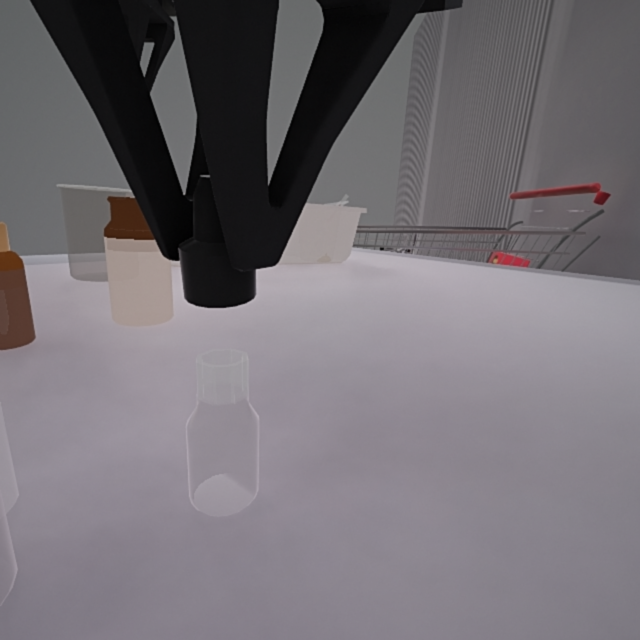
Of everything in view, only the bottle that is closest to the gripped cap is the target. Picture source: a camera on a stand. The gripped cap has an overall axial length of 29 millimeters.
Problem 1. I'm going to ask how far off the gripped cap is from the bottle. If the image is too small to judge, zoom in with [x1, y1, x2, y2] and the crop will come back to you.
[120, 190, 420, 490]
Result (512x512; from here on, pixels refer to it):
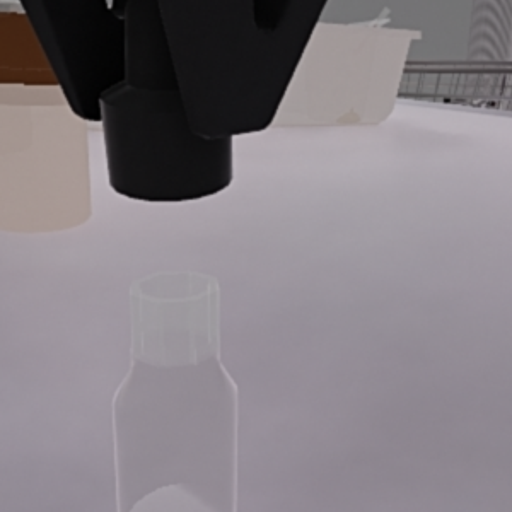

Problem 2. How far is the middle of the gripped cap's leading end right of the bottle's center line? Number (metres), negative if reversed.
0.0000

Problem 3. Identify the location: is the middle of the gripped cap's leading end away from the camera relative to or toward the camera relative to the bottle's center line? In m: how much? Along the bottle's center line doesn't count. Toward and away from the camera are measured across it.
0.0035 m away

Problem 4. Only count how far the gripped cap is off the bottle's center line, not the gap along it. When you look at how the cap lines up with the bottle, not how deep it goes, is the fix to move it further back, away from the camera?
No

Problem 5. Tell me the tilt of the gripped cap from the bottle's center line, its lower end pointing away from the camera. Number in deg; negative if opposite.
+9

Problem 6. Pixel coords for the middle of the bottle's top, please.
[174, 285]

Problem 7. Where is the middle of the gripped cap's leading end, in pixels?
[172, 178]

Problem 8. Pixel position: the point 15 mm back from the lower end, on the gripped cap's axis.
[164, 81]

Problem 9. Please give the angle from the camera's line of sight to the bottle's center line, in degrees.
68

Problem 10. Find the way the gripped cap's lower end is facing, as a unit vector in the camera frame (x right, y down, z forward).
[-0.04, 0.90, 0.43]

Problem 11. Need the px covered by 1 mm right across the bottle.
6.6

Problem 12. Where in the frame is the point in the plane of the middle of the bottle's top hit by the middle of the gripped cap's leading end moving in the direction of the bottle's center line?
[174, 277]

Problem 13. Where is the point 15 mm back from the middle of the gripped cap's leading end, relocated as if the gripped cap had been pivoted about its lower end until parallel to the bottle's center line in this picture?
[171, 79]
